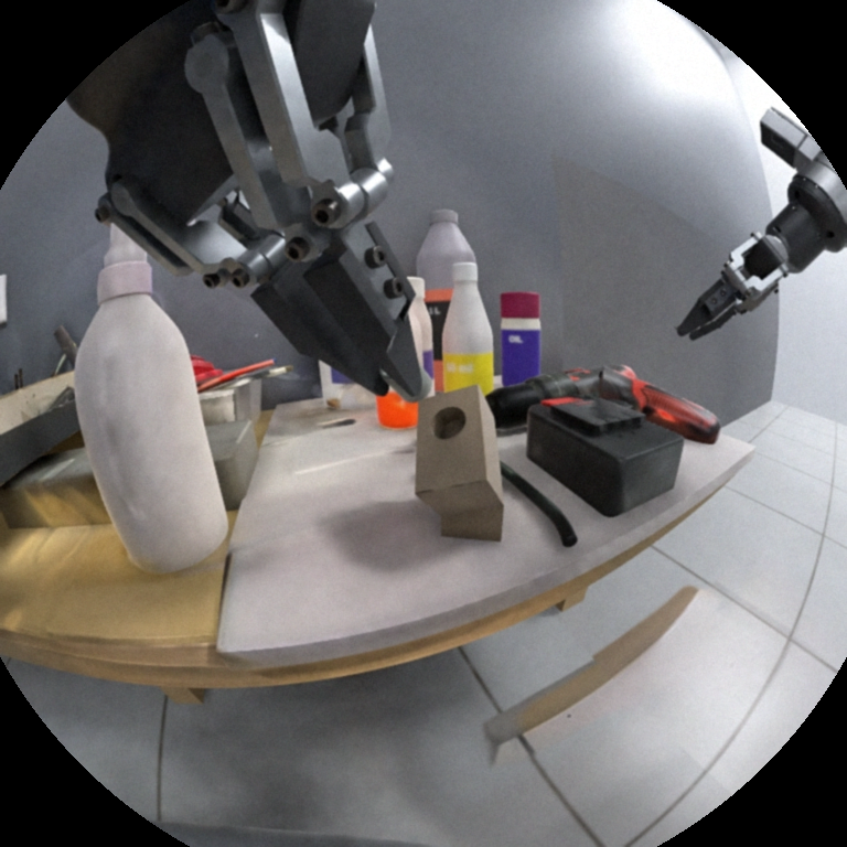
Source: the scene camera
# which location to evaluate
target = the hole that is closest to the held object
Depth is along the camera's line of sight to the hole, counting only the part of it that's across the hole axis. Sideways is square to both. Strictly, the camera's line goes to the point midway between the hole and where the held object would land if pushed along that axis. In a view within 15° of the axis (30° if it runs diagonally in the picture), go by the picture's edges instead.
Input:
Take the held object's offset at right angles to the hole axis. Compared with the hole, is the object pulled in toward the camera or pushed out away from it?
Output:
Pushed out
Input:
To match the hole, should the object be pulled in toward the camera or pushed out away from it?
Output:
Pulled in
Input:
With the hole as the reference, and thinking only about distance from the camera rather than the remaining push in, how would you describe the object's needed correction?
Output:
Closer to the camera
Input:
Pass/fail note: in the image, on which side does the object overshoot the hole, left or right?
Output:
Left
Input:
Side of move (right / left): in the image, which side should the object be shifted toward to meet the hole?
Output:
Right
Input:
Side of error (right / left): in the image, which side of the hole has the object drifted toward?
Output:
Left
